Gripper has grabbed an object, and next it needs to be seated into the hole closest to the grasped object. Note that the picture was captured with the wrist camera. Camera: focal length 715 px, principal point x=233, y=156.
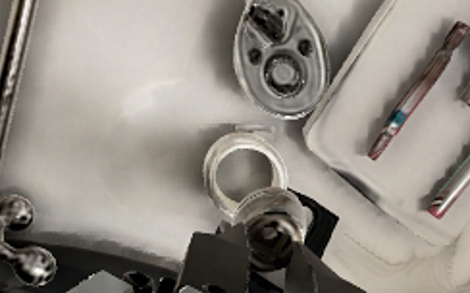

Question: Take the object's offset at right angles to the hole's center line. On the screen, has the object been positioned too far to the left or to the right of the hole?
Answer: It has been positioned too far to the right.
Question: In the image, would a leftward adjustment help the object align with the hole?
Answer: Yes
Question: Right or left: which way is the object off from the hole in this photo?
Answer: It's off to the right.
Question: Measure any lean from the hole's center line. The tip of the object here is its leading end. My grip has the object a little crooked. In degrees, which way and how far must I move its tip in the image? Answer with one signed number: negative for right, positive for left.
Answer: 5°
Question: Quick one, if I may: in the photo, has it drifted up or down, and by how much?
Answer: Down, 7.4 mm
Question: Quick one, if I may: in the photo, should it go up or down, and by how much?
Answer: Up, 7.4 mm
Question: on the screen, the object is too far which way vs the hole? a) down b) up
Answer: a
